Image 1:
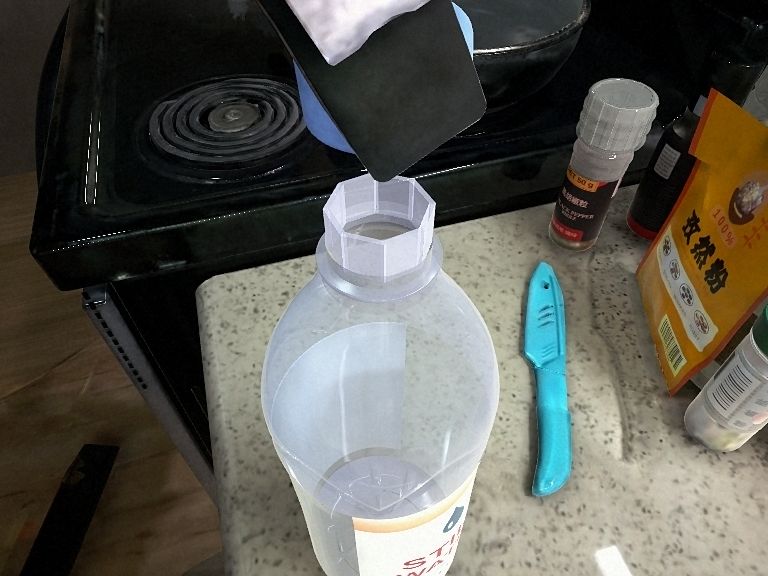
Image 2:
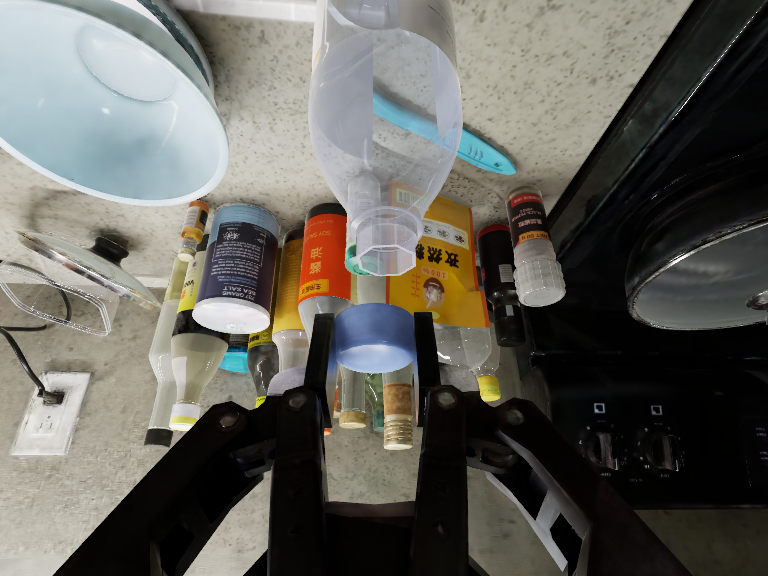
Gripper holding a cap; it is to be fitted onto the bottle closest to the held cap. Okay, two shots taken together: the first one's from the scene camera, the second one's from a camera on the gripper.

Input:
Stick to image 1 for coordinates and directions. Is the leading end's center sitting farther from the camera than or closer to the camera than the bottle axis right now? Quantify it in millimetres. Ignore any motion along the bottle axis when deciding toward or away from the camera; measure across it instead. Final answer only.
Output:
Closer, 5 mm

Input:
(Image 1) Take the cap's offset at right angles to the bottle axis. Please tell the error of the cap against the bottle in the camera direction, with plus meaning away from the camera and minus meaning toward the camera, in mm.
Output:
-5 mm

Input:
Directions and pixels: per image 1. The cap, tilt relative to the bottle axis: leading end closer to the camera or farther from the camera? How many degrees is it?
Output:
Farther, 1.5 degrees

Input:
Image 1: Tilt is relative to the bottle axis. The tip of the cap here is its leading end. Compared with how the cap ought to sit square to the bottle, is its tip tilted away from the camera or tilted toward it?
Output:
Away from the camera

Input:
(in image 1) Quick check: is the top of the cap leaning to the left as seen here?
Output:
Yes.

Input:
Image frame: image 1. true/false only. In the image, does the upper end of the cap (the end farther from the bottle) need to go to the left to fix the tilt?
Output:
false
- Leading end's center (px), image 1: x=387, y=104
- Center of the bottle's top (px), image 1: x=379, y=205
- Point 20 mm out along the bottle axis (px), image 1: x=378, y=132
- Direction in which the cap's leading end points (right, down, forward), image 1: [0.08, 0.63, 0.77]
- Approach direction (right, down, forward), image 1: [0.00, 0.66, 0.75]
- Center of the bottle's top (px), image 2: x=386, y=261
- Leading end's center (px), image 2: x=374, y=323
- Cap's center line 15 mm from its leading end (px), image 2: x=374, y=358
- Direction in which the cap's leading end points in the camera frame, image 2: [-0.01, -0.84, 0.55]
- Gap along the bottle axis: 29 mm
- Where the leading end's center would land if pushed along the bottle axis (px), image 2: x=374, y=261
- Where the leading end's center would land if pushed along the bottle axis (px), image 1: x=386, y=219
